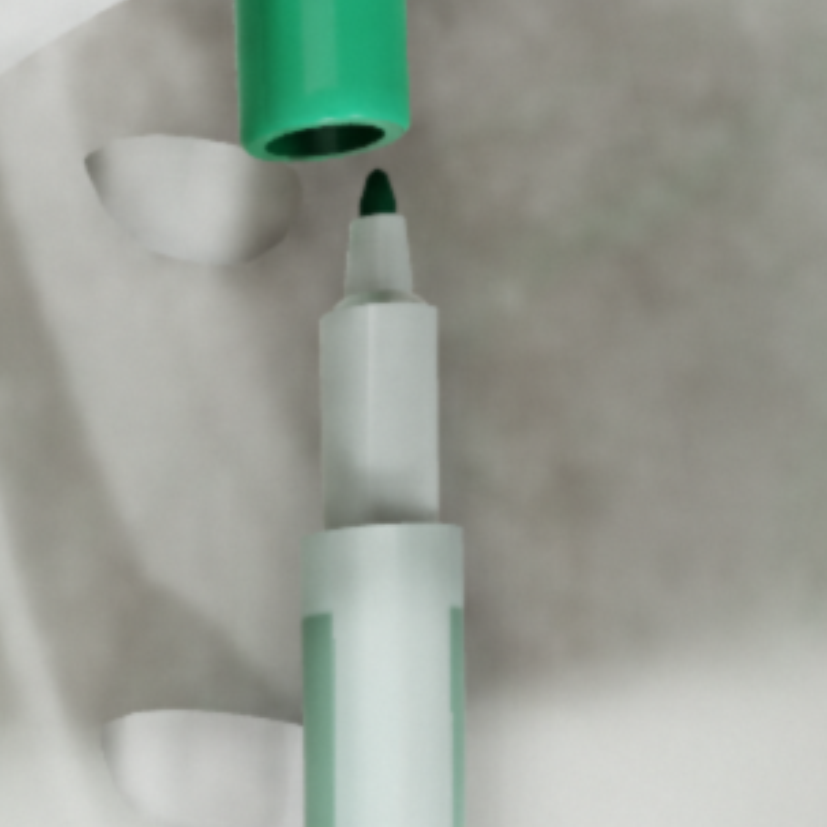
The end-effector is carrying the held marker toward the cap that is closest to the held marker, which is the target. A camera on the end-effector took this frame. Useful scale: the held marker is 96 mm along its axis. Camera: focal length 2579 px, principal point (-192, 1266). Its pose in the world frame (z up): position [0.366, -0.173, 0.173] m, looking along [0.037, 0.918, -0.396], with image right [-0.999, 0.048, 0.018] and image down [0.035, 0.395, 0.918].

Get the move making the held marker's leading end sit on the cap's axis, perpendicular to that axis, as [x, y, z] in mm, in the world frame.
[2.9, 0.8, -0.4]

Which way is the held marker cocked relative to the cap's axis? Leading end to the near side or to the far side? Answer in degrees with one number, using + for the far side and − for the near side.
1

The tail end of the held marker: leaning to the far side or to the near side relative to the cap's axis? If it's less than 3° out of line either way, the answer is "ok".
ok

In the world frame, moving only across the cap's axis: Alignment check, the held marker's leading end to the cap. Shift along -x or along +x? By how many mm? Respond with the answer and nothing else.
+x, 3 mm

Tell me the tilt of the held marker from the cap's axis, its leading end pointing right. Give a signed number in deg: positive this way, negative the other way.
1

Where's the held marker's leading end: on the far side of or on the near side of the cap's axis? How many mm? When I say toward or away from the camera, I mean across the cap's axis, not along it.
0 mm

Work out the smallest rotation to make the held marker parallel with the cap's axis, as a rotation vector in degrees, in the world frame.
[0, -1, 1]

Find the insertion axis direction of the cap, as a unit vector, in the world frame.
[0.03, -0.54, -0.84]

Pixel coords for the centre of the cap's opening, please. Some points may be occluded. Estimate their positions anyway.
(324, 140)

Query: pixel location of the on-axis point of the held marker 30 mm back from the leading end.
(381, 674)

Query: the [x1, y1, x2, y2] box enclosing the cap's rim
[264, 123, 385, 157]

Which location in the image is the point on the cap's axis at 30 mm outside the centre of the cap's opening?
(342, 645)

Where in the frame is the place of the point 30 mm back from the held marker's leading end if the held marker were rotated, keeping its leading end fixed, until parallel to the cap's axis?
(393, 674)

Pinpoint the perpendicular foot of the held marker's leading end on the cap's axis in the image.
(325, 176)

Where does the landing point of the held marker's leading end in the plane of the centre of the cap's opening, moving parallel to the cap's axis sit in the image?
(376, 132)

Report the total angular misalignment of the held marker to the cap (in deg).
2°
